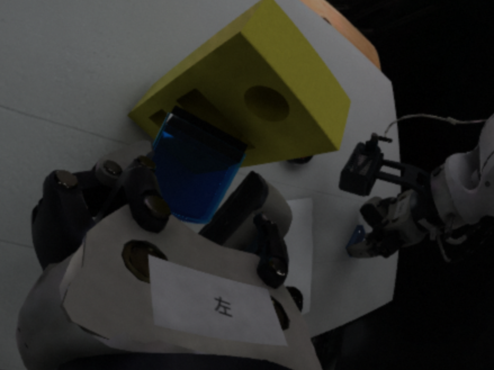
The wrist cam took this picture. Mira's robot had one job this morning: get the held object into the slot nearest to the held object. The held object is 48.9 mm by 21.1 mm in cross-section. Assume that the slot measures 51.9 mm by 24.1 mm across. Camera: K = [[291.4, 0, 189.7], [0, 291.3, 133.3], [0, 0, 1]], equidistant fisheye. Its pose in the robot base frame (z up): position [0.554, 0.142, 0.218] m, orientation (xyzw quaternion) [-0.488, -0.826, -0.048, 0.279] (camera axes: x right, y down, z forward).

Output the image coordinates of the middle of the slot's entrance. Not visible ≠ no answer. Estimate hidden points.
[215, 123]

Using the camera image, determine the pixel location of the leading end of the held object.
[209, 127]

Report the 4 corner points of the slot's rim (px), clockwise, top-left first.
[175, 100], [195, 87], [256, 148], [231, 153]

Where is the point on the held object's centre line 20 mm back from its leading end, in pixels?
[193, 157]

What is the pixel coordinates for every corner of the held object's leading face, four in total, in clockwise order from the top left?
[175, 103], [248, 143], [238, 149], [172, 113]

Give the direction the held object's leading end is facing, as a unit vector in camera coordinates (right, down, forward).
[0.45, -0.85, 0.28]

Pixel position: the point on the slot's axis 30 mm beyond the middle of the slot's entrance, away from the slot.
[191, 162]

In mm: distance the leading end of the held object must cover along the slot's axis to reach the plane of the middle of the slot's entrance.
6.7 mm

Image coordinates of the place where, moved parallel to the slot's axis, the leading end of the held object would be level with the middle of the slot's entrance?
[214, 119]

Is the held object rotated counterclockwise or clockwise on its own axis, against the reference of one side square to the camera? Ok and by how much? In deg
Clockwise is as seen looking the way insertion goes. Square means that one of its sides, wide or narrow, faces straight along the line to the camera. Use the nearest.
6° clockwise

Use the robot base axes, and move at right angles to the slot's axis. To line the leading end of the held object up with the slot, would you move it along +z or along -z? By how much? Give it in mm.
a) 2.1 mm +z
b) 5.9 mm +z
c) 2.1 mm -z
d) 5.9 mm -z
c

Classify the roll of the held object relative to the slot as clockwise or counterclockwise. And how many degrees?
18° counterclockwise

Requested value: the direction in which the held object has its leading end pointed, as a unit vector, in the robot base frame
[-0.99, 0.00, 0.16]

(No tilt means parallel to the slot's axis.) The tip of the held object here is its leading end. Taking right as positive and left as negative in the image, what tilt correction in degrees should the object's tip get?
5°

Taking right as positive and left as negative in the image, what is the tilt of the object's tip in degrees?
-5°

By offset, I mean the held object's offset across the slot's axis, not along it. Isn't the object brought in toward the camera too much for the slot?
Yes

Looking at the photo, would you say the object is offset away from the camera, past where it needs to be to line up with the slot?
No

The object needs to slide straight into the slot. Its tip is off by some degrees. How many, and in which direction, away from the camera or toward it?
12 degrees, toward the camera.

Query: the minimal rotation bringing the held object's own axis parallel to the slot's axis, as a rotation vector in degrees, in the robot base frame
[-2, -9, -9]

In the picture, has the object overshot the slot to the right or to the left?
It has overshot to the left.

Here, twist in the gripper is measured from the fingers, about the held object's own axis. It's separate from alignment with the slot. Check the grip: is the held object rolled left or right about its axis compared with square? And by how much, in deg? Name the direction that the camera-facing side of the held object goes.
8° left

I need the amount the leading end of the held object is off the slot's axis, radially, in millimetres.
3.6
